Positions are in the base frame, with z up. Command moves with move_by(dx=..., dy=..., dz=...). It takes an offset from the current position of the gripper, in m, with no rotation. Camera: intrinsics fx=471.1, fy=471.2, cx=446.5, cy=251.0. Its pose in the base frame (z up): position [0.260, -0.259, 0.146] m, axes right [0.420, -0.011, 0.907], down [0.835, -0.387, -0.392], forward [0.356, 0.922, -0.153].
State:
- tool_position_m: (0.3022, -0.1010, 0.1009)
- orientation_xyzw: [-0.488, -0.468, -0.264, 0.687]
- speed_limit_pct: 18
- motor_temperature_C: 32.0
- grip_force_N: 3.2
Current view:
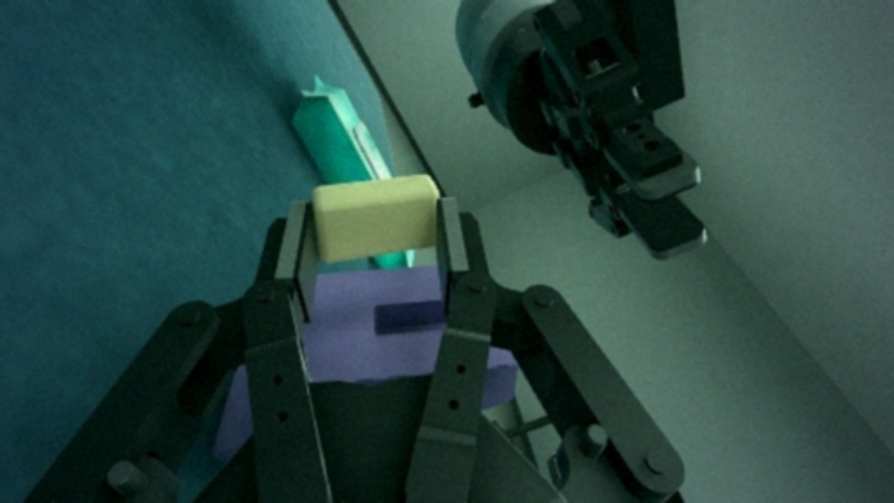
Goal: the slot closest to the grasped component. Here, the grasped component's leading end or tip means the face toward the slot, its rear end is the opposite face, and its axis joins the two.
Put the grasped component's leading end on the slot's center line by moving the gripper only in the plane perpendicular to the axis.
move_by(dx=0.0071, dy=-0.0001, dz=0.0154)

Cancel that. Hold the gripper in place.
move_by(dx=0.0000, dy=0.0000, dz=0.0000)
